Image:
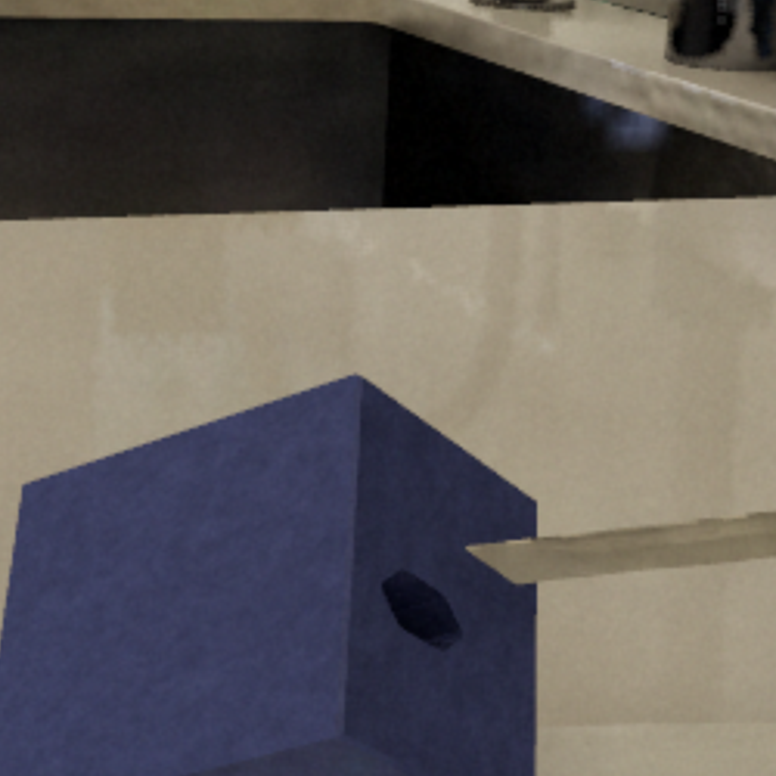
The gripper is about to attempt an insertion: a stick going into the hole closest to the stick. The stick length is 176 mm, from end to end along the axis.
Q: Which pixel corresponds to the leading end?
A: (491, 566)
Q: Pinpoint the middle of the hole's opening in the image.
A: (422, 610)
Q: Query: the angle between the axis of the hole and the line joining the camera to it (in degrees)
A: 58 degrees
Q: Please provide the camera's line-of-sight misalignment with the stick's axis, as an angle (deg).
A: 58 degrees
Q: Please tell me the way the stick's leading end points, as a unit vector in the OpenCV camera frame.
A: [-0.88, 0.15, 0.45]
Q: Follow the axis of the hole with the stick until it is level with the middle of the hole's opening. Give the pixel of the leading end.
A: (413, 588)
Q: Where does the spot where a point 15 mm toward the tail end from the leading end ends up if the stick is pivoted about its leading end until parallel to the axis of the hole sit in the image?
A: (637, 524)
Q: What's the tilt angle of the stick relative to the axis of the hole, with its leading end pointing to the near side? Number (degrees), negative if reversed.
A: -2
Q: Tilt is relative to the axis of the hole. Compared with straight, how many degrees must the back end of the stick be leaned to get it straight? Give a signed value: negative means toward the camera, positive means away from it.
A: +2°
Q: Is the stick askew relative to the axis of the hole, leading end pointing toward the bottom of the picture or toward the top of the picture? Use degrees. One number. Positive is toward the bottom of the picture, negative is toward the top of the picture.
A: -8
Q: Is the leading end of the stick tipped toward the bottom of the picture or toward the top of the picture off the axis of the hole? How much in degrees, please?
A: Up, 8 degrees
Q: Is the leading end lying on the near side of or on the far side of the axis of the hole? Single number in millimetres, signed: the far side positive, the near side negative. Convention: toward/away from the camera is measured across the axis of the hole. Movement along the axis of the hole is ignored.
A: -1
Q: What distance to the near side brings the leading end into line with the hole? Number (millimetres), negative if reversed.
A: -1
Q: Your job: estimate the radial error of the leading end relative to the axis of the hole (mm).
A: 2 mm
